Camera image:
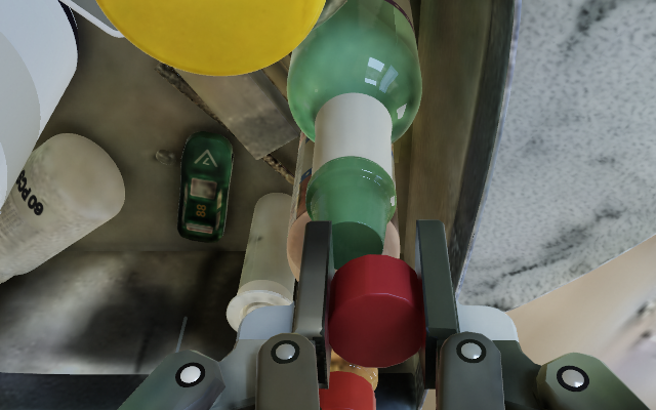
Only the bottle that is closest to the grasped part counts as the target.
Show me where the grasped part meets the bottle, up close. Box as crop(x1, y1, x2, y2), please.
crop(300, 200, 480, 380)
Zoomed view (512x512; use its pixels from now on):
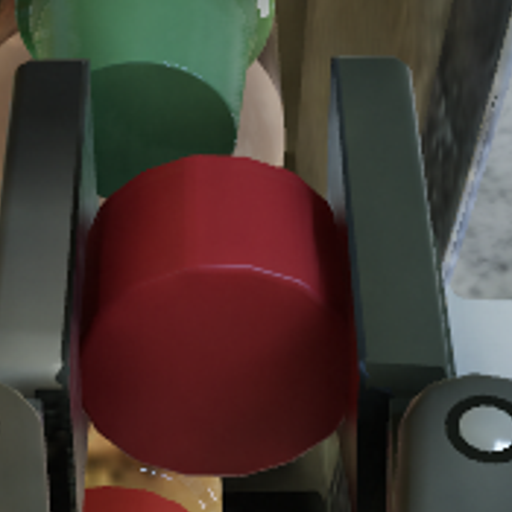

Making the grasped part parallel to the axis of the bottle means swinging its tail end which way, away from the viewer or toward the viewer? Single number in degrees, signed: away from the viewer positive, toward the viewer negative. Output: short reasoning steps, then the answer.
Leading end at (213, 259)
10 mm back along its center line: (216, 338)
If it were straight, that would be at (215, 346)
The difference has a component of 7.6 px toward the viewer
At about 8.15 px/mm, that's 7.6 / 8.15 = 0.9 mm
Its tail end leans asin(0.9 / 10) = 5° that way, so its leading end points away from the viewer
So: 5

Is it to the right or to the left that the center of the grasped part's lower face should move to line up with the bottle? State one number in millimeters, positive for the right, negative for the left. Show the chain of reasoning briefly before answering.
Leading end at (213, 259), bottle at (140, 135)
Gap along the axis ≈ 12.4 mm
Pushed straight on, it lands at (211, 161)
Its miss has a component of 70.9 px to the right
Scale that way ≈ 10.99 px/mm
Offset = 70.9 / 10.99 = 6.5 mm
So: -6.5

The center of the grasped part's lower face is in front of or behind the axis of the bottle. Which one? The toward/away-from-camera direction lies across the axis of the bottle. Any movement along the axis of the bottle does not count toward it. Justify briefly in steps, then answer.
Leading end at (213, 259), bottle at (140, 135)
Gap along the axis ≈ 12.4 mm
Pushed straight on, it lands at (211, 161)
Its miss has a component of 26.1 px away from the viewer
Scale that way ≈ 8.05 px/mm
Offset = 26.1 / 8.05 = 3.2 mm
So: Behind

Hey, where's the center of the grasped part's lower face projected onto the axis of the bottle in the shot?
(138, 232)

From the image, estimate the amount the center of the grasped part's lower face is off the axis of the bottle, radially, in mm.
7.2 mm
